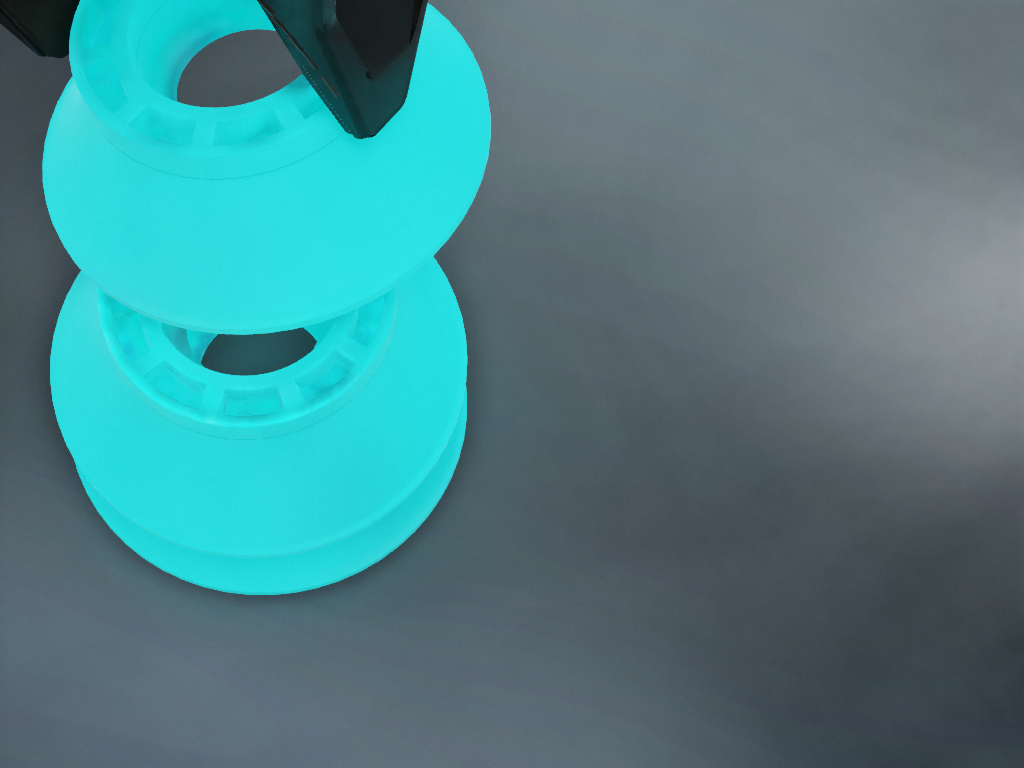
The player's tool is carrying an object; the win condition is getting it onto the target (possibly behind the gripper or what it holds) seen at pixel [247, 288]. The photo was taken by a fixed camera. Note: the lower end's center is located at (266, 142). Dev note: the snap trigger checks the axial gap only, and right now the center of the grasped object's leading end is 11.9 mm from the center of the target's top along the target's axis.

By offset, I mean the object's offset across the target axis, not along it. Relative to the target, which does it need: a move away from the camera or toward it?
toward
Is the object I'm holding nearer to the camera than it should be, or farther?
It's farther than it should be.
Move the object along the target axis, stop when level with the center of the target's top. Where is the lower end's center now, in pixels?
(272, 182)
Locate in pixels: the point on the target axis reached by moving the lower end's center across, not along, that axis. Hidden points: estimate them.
(240, 250)
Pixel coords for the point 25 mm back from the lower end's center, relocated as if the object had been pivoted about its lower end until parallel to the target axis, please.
(253, 45)
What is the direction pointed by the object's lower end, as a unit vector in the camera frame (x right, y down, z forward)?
[0.10, 0.50, 0.86]
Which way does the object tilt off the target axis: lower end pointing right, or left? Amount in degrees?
right, 6°
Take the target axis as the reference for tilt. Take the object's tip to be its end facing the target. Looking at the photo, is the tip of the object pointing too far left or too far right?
It's pointing too far right.
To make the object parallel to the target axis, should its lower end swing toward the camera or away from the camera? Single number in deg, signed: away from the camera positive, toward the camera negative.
8
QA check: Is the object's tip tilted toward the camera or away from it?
The tip is tilted 8° toward the camera.
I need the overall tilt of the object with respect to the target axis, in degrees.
10°
